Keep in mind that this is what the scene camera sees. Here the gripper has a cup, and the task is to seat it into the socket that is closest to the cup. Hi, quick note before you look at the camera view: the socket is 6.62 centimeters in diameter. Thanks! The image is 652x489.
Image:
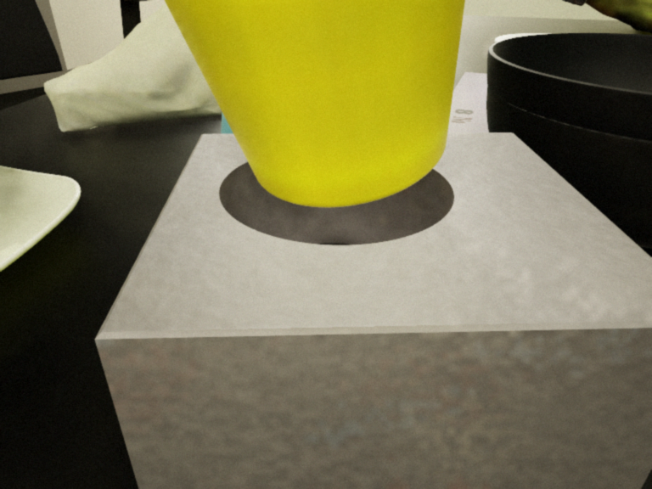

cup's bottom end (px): x=348, y=152
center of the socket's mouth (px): x=336, y=185
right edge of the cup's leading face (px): x=445, y=138
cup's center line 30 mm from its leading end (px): x=330, y=48
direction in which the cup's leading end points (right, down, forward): [0.18, 0.75, 0.64]
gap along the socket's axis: 8 mm
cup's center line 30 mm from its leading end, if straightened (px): x=352, y=41
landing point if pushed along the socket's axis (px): x=347, y=178
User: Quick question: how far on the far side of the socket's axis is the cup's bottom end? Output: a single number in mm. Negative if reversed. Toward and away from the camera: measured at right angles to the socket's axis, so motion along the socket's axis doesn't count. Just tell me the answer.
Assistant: 5
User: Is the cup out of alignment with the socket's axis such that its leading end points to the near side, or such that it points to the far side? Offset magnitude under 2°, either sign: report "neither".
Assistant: far side
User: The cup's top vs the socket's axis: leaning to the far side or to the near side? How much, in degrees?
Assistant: near side, 10°
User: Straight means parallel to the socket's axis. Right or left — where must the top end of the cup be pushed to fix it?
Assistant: It must be pushed to the right.
